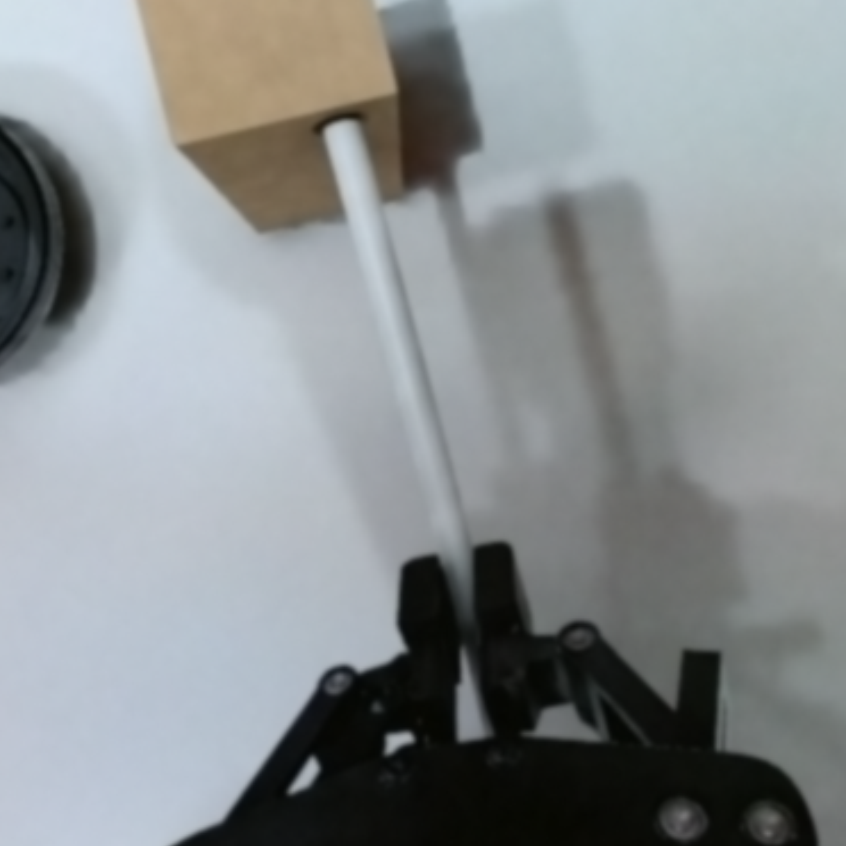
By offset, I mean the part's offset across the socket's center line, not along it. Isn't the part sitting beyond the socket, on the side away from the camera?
No
